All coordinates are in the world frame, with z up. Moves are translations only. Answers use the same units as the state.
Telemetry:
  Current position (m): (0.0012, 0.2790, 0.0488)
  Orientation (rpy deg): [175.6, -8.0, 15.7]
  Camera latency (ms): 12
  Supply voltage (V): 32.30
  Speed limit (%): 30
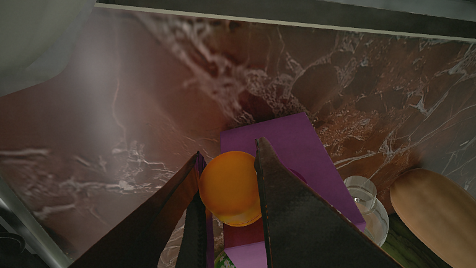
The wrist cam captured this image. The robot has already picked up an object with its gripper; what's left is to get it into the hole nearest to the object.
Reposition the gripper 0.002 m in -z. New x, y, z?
(0.0012, 0.2790, 0.0468)
